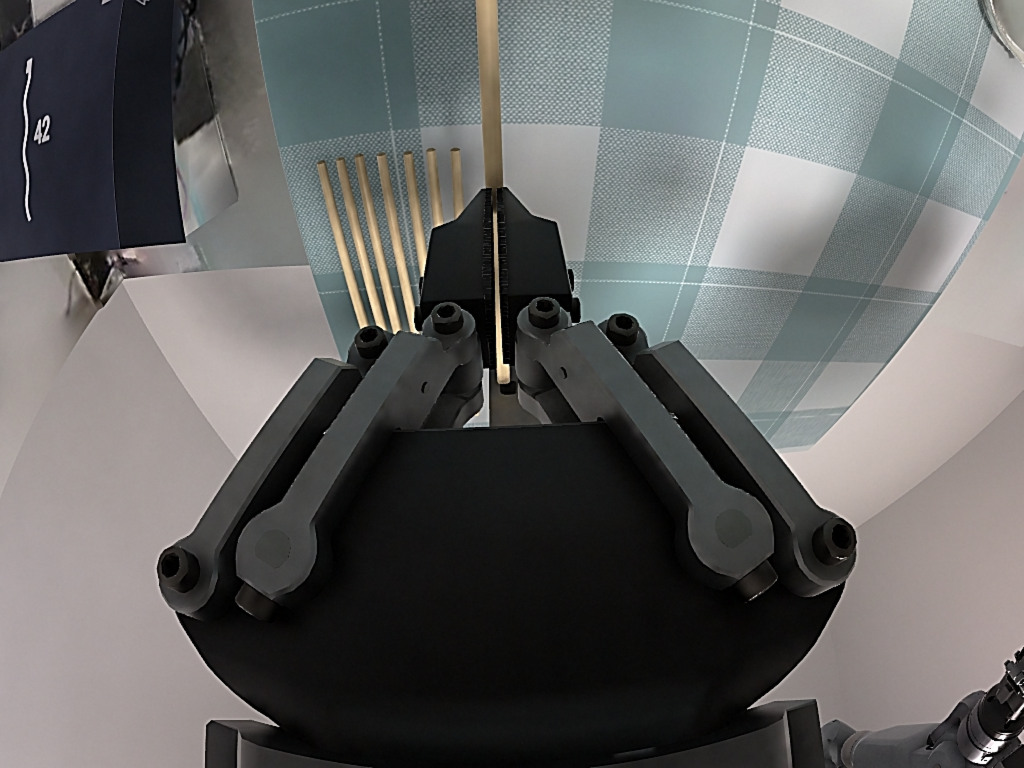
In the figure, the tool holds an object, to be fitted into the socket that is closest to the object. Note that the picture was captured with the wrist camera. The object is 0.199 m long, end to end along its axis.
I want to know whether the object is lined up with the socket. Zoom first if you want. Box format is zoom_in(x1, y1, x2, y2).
zoom_in(470, 300, 570, 400)
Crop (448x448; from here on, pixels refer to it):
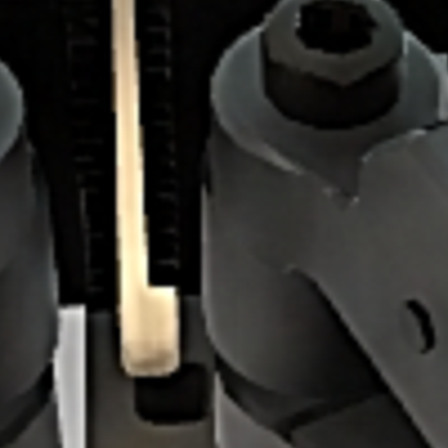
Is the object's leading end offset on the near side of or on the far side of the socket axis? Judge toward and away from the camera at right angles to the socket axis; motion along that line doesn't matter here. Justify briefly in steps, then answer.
Leading end at (150, 355), socket at (173, 392)
Gap along the axis ≈ 1.8 mm
Pushed straight in, it lands at (150, 367)
Its miss has a component of 25.6 px to the far side
Scale that way ≈ 7.75 px/mm
Offset = 25.6 / 7.75 = 3.3 mm
Answer: Far side
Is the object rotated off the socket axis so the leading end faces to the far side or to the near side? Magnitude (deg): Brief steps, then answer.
Leading end at (150, 355)
30 mm back along its center line: (141, 162)
If it were straight, that would be at (147, 147)
The difference has a component of 14.5 px to the near side
At about 7.94 px/mm, that's 14.5 / 7.94 = 1.8 mm
Its rear end leans asin(1.8 / 30) = 3° that way, so its leading end points to the far side
Answer: Far side, 3 degrees
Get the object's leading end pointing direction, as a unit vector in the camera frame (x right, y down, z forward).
[0.01, 0.57, 0.82]
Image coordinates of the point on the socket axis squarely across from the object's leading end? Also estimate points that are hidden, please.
(173, 381)
